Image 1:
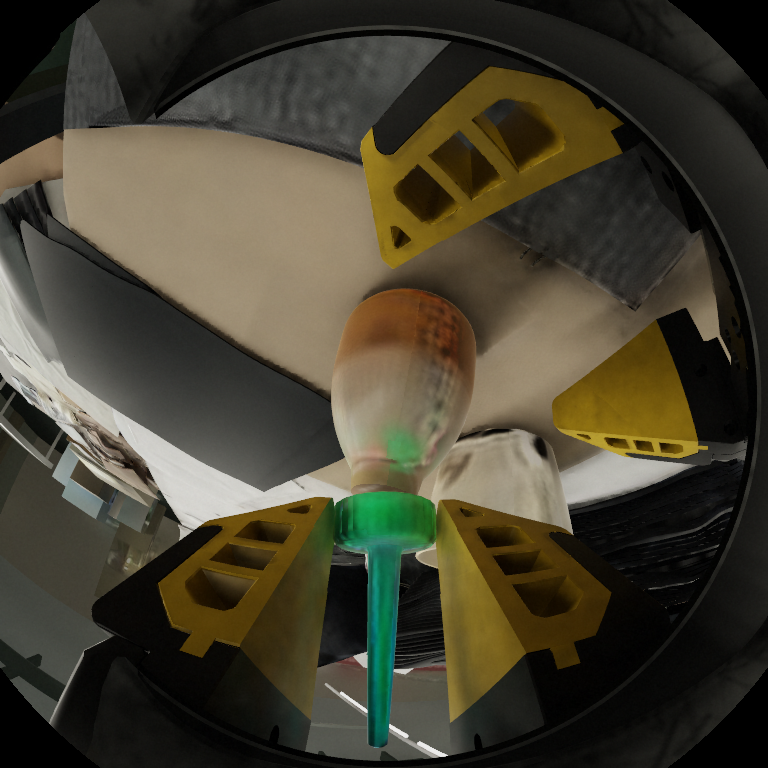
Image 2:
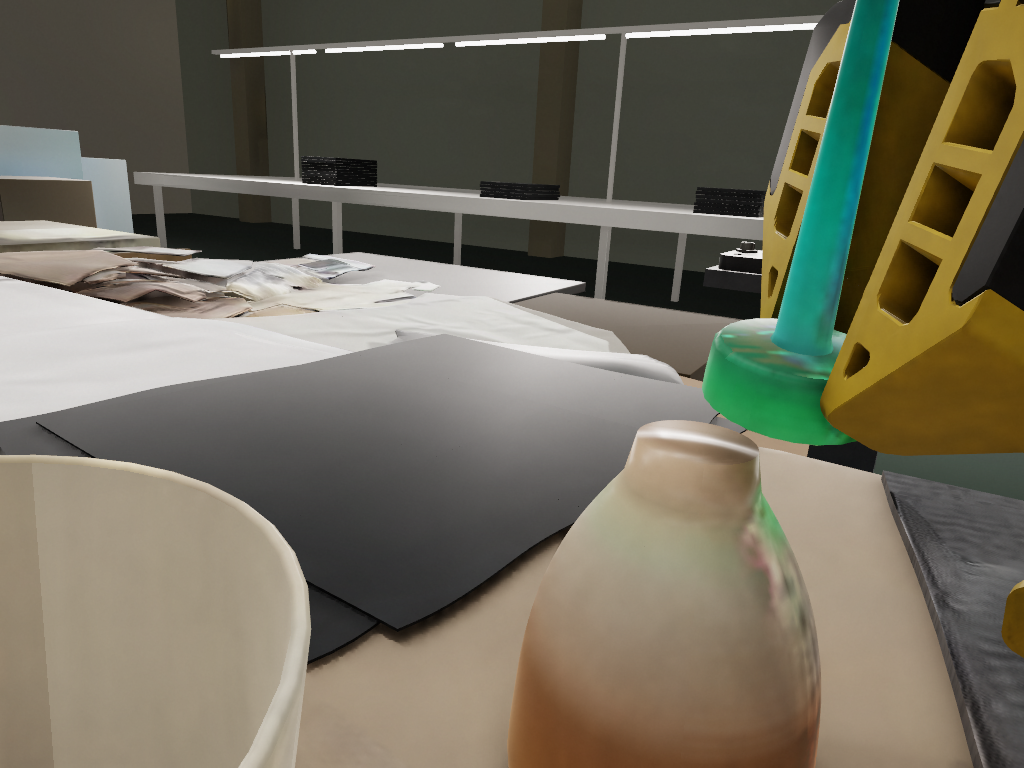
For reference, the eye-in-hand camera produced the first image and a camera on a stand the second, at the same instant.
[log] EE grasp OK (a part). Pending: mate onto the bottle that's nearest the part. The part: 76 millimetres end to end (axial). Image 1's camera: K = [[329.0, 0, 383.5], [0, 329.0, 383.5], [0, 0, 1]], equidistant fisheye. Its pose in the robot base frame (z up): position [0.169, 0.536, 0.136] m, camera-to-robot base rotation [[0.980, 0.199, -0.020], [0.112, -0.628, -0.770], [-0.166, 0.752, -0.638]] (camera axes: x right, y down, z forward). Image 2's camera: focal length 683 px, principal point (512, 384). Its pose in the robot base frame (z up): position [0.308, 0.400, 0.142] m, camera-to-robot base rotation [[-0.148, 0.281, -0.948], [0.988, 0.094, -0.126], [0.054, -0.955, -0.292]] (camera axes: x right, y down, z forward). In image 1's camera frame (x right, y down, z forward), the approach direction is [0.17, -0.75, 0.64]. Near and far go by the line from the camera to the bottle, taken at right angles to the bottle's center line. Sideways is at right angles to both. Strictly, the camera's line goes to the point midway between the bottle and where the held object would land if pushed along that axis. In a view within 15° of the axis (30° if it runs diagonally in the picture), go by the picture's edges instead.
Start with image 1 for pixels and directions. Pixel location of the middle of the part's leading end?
(384, 508)

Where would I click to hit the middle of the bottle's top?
(382, 497)

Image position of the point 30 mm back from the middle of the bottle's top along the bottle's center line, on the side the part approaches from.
(367, 576)

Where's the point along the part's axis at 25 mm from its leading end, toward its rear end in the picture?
(385, 586)

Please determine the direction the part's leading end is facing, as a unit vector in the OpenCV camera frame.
[0.00, -0.76, 0.65]

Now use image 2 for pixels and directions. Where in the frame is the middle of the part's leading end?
(784, 404)

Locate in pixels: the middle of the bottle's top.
(696, 440)

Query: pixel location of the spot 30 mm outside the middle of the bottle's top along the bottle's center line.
(717, 293)

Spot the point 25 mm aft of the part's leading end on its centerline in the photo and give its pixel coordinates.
(817, 281)

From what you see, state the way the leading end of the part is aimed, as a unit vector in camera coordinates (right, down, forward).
[-0.06, 0.89, 0.45]

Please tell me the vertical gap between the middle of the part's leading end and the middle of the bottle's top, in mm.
9.4

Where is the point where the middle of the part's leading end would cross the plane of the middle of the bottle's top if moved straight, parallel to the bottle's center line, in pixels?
(776, 449)

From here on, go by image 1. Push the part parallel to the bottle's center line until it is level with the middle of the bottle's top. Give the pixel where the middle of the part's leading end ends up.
(389, 482)

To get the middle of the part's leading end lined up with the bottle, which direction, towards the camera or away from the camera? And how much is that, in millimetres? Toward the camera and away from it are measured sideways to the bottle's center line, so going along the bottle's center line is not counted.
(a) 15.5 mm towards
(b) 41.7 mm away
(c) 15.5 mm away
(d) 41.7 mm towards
c

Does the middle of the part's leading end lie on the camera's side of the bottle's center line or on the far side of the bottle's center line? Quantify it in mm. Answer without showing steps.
15.5 mm to the camera's side

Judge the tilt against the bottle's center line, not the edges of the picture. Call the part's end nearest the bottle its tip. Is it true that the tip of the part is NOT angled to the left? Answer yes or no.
no

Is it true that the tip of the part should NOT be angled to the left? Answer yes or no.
yes

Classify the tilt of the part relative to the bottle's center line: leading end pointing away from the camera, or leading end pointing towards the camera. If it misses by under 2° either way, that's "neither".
neither

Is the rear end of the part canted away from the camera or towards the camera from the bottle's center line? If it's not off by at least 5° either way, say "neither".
neither

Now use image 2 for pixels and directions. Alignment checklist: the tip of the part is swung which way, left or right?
left
